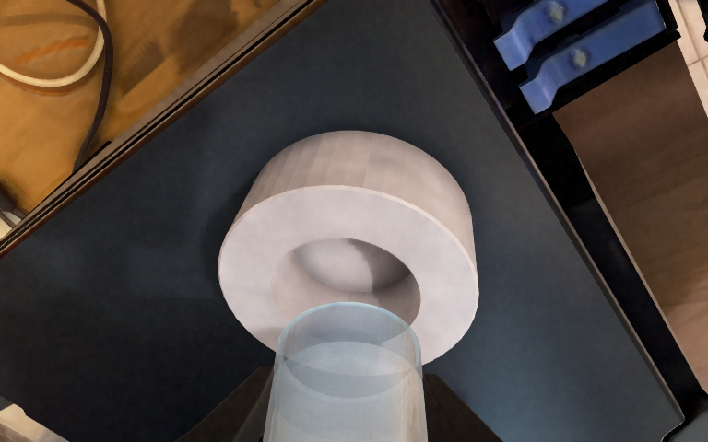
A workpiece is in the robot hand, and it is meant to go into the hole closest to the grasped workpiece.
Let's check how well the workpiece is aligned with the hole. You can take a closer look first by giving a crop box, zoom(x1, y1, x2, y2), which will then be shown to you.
zoom(160, 72, 530, 442)
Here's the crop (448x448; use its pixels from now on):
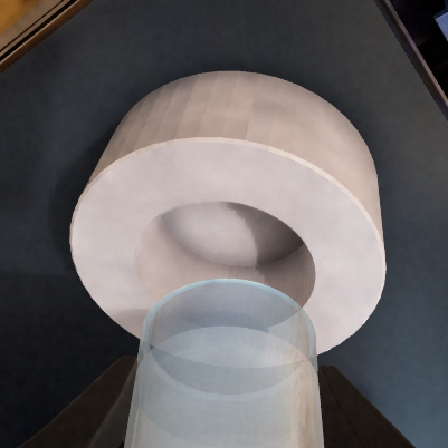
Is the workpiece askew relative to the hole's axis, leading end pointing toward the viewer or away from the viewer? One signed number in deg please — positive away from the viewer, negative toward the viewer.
+5
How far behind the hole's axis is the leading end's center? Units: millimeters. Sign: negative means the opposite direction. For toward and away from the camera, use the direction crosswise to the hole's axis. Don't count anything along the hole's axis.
+7.2
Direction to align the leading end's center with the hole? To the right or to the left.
Left
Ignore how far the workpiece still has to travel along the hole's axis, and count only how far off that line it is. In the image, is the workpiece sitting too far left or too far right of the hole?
Right
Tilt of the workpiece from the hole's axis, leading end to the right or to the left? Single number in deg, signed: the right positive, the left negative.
-6
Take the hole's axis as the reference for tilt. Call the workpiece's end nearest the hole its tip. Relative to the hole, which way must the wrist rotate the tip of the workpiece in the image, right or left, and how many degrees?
Right, 6 degrees
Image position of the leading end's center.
(228, 342)
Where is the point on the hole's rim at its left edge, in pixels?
(133, 255)
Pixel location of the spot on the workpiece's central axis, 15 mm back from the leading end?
(226, 405)
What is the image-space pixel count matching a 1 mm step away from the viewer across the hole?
3.3
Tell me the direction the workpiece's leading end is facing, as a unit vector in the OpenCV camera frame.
[0.02, -0.54, 0.84]
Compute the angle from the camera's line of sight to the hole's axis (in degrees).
46
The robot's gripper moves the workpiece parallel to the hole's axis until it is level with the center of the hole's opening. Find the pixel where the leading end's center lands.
(235, 297)
